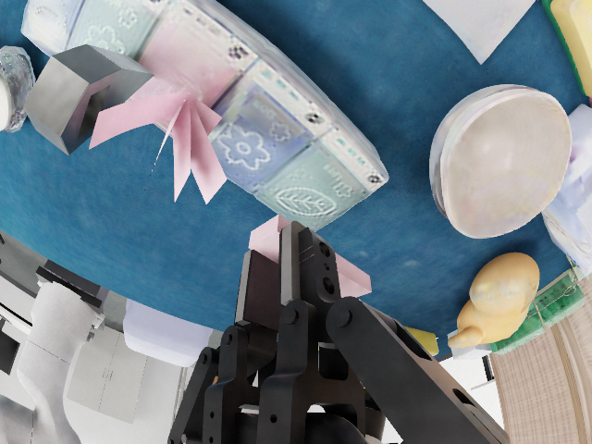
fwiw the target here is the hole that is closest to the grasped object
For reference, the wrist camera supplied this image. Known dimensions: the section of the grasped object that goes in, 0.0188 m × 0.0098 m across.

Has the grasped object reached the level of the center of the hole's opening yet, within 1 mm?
No
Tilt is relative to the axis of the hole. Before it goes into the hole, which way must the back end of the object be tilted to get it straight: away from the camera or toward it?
The back end must be tilted 4.9° toward the camera.
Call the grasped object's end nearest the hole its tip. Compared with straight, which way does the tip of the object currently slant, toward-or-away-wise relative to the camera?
Toward the camera
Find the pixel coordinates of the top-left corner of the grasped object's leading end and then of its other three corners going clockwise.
(251,231), (278,214), (277,231), (248,248)
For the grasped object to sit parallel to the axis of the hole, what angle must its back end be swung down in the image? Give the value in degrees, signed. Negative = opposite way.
1.3
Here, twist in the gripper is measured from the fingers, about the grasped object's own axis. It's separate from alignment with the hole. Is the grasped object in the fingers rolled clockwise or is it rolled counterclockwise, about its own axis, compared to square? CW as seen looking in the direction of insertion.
Counterclockwise
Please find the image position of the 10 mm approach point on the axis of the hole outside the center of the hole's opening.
(110,125)
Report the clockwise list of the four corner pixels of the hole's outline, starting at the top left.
(90,95), (110,84), (94,125), (77,140)
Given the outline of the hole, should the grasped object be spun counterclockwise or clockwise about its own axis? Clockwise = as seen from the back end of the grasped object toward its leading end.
Clockwise
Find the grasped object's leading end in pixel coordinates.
(263,231)
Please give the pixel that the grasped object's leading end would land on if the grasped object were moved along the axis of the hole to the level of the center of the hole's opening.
(90,113)
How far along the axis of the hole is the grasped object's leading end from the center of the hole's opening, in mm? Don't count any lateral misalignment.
88 mm
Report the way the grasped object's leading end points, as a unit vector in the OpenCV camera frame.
[-0.69, -0.48, -0.55]
